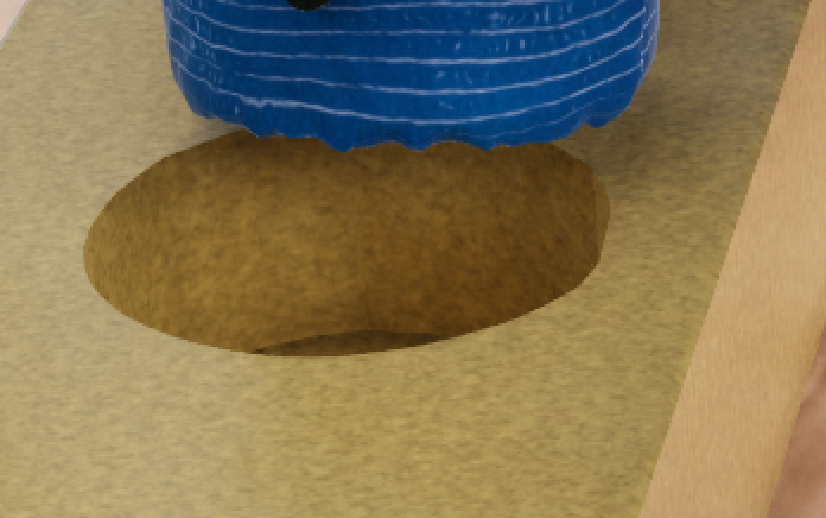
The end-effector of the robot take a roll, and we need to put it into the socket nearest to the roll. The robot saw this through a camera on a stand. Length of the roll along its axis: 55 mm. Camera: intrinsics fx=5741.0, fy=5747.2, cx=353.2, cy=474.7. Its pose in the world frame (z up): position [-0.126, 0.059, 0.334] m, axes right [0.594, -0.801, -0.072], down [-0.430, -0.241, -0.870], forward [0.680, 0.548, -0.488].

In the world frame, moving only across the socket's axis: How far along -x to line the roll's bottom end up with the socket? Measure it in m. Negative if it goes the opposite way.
0.0202
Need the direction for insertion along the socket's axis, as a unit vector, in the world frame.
[0.00, 0.00, -1.00]
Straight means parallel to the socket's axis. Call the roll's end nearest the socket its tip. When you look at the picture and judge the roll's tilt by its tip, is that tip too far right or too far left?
The tip is too far left.
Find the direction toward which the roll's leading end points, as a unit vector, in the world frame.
[-0.08, -0.02, -1.00]
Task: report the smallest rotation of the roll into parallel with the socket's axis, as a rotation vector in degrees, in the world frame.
[1, -4, 0]
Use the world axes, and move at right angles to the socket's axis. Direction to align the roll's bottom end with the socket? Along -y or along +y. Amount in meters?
0.0060 m -y
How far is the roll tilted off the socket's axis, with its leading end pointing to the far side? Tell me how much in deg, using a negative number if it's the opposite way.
-4
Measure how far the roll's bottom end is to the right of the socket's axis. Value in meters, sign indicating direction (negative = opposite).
0.0078
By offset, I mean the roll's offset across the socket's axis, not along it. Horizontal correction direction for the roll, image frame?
left
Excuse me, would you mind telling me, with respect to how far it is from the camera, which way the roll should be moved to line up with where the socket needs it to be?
Nearer the camera
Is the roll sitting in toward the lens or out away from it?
out
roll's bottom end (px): (420, 78)
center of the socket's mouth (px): (351, 228)
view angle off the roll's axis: 69°
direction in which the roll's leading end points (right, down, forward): [0.04, 0.91, 0.42]
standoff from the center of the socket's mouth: 0.0060 m
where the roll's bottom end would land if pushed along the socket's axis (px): (424, 133)
